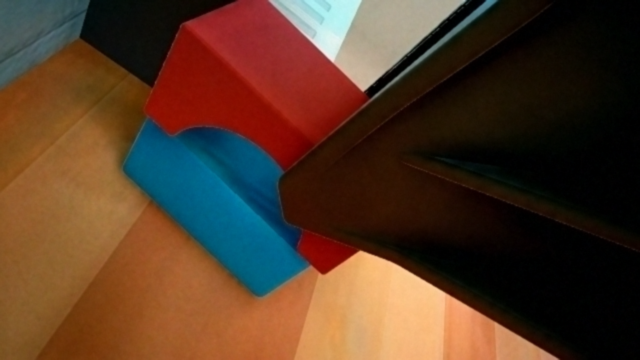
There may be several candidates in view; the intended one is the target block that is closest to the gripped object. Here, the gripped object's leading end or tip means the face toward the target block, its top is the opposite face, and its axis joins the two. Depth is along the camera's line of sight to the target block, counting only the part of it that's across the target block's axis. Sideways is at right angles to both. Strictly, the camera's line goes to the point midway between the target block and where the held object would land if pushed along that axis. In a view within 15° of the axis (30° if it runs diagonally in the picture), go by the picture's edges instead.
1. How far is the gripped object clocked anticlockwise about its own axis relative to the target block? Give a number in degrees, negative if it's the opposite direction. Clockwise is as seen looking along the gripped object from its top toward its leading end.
1
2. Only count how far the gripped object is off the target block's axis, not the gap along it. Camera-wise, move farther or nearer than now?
Farther
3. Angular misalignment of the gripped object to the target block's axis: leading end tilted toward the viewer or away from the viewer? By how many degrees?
1° away
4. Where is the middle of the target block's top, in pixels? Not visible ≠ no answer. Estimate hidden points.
(262, 161)
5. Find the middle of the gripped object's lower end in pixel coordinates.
(264, 165)
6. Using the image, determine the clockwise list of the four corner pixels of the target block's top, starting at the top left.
(149, 110), (219, 71), (353, 202), (312, 265)
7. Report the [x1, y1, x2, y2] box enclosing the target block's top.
[149, 71, 353, 265]
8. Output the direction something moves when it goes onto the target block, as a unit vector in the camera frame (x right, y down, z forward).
[-0.56, 0.50, 0.65]
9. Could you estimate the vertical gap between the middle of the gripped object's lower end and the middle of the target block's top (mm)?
2
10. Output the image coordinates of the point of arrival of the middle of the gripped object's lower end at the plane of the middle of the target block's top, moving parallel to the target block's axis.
(260, 169)
